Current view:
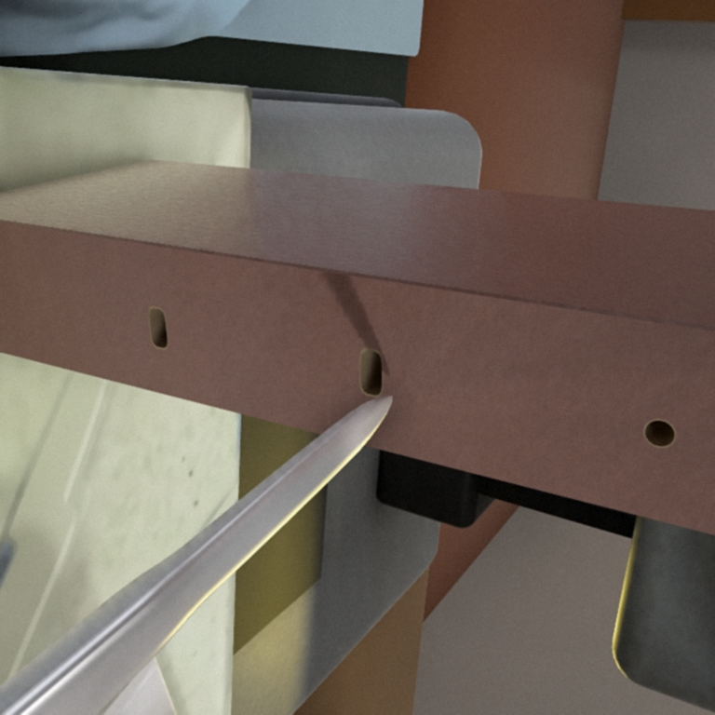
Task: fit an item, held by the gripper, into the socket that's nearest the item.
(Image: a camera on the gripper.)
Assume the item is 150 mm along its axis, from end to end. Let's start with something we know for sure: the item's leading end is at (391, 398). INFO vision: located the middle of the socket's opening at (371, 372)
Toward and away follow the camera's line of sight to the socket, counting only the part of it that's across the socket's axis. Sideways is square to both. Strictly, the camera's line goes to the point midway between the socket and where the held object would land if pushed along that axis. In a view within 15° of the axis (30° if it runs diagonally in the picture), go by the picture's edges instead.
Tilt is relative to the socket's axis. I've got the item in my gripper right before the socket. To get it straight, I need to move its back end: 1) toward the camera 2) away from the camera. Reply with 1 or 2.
2
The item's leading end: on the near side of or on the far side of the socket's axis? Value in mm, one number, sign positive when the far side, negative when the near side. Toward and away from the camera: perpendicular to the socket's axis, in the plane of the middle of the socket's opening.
-2
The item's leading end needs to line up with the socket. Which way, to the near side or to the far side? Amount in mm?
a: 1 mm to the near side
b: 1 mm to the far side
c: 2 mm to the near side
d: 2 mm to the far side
d
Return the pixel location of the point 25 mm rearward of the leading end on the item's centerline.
(305, 475)
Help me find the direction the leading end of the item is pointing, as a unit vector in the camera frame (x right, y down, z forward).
[0.40, -0.28, 0.87]
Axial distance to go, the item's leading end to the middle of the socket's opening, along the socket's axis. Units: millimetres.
2 mm
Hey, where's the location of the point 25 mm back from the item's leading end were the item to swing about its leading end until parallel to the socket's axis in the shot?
(287, 486)
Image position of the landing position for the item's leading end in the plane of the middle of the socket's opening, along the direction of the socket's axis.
(399, 391)
